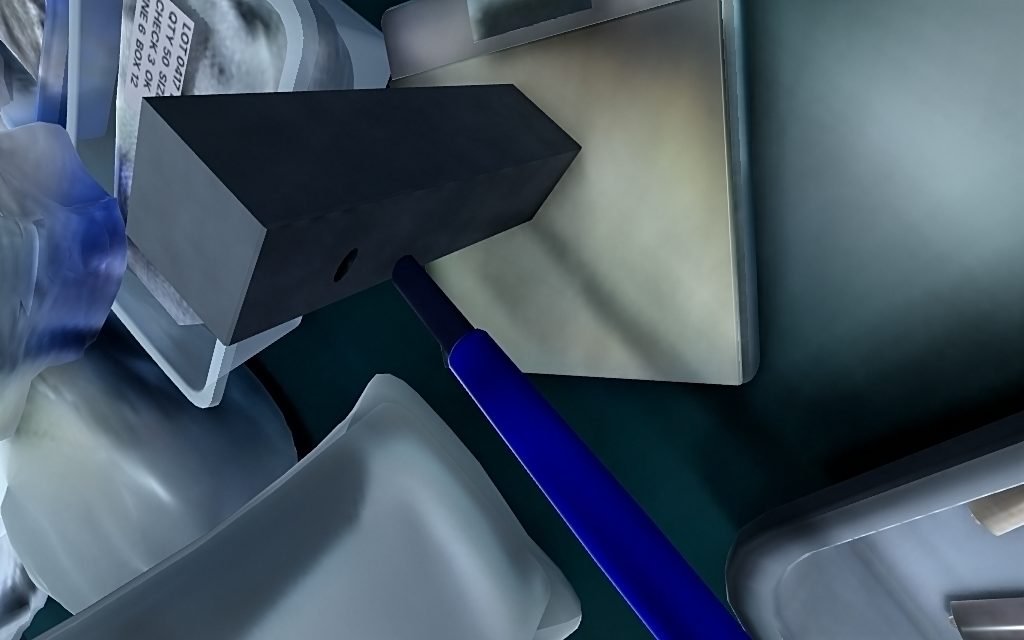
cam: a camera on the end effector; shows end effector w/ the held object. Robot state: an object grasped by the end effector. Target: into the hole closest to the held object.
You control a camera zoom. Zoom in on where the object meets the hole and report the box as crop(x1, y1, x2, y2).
crop(250, 60, 570, 380)
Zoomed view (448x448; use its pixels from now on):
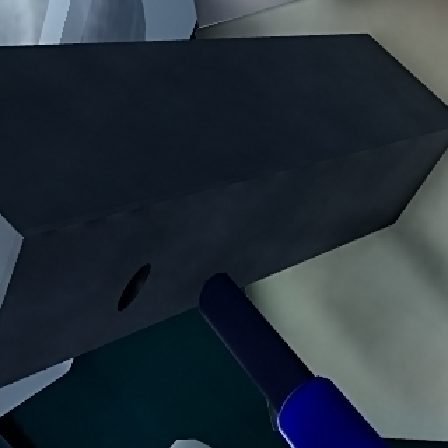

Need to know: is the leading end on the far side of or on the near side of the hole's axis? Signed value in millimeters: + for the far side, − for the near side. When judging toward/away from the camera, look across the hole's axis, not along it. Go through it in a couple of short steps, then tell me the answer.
Leading end at [203, 281], hole at [134, 287]
Gap along the axis ≈ 6.8 mm
Pushed straight in, it lands at [168, 245]
Its miss has a component of 7.7 px to the near side
Scale that way ≈ 3.29 px/mm
Offset = 7.7 / 3.29 = 2.3 mm
So: -2.3

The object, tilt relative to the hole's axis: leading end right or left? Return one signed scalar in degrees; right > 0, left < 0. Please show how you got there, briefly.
Leading end at [203, 281]
20 mm back along its center line: [299, 398]
If it were straight, that would be at [312, 392]
The difference has a component of 13.8 px left
At about 8.24 px/mm, that's 13.8 / 8.24 = 1.7 mm
Its rear end leans asin(1.7 / 20) = 5° that way, so its leading end points right
So: 5

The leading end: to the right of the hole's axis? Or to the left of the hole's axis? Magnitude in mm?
right, 7.0 mm

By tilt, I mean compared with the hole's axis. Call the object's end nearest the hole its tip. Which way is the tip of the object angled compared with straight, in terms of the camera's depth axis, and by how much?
Away from the camera, 6°

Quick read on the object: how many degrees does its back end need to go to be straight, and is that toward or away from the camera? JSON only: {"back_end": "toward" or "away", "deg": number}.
{"back_end": "away", "deg": 6}
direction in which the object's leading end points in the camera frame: [-0.63, -0.73, 0.26]
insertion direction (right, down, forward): [-0.70, -0.70, 0.16]
